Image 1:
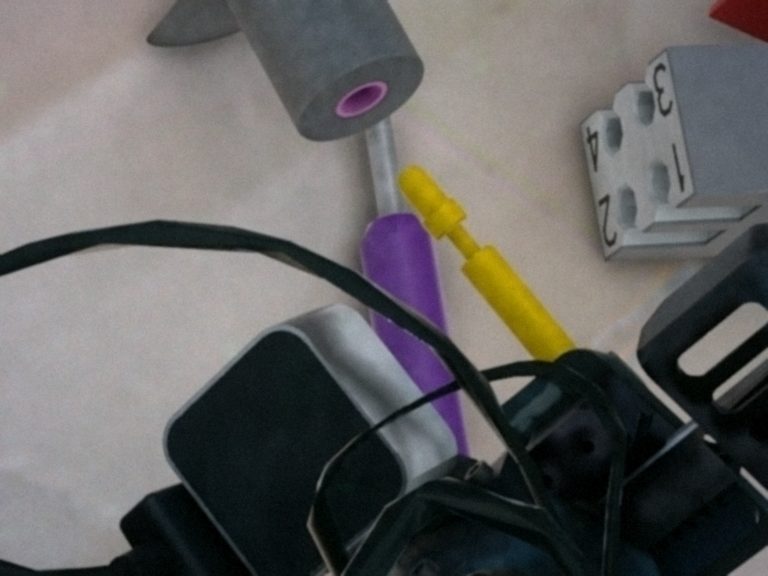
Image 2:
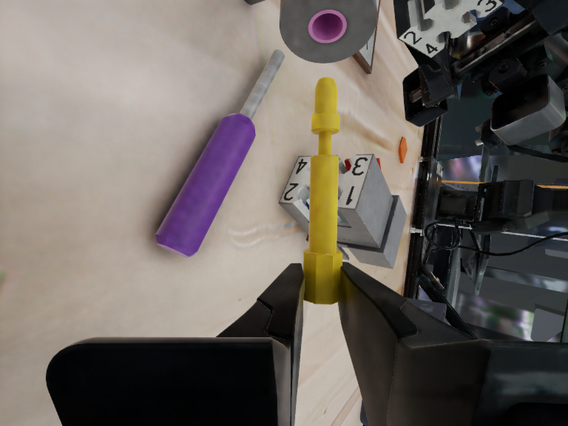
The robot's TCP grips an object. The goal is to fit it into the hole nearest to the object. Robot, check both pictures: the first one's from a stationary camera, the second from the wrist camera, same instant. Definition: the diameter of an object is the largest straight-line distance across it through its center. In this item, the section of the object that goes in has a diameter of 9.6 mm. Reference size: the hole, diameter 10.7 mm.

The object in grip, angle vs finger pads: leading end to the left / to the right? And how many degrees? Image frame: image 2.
0 degrees
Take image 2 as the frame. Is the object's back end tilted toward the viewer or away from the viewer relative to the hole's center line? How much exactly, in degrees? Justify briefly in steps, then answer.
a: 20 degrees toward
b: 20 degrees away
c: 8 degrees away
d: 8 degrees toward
If it were straight, the object would be seen about 49° from end-on
It's seen about 69° from end-on
Its back end leans 69 - 49 = 20° away from the viewer, so its leading end points toward the viewer
Answer: b
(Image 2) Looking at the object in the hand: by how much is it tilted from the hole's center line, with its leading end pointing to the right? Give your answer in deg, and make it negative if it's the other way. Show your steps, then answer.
Leading end at (326, 79)
50 mm back along its center line: (322, 228)
If it were straight, that would be at (326, 223)
The difference has a component of 3.9 px to the left
At about 3.19 px/mm, that's 3.9 / 3.19 = 1.2 mm
Its back end leans asin(1.2 / 50) = 1° that way, so its leading end points to the right
Answer: 1
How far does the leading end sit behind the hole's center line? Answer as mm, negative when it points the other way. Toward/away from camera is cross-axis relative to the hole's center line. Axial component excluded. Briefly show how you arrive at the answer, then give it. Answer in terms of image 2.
Image 2: leading end at (326, 79), hole at (327, 27)
Image 1: leading end at (404, 171), hole at (361, 99)
Let g be the gap along the axis, d the offset away from image 2's camera, and s the offset to the right in image 2
s ≈ -0.4 mm
In image 2 it looks 15.0 mm out along the axis: 0.67 g + 0.75 d = 15.0
In image 1 it looks 19.4 mm out along the axis: 0.91 g + 0.34 d - 0.24 s = 19.4
Solving: g = 20.6 mm, d = 1.6 mm
Answer: 1.6
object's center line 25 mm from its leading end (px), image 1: (473, 253)
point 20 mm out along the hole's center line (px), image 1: (400, 167)
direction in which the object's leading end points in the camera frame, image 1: [-0.63, -0.77, 0.07]
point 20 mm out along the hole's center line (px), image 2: (327, 74)
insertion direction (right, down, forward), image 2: [0.04, -0.96, 0.29]
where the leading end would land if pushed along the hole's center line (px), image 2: (326, 31)
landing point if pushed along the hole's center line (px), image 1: (365, 100)
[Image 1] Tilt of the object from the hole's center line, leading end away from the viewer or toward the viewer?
toward
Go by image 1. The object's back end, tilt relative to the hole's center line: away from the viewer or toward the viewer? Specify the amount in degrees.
17 degrees away
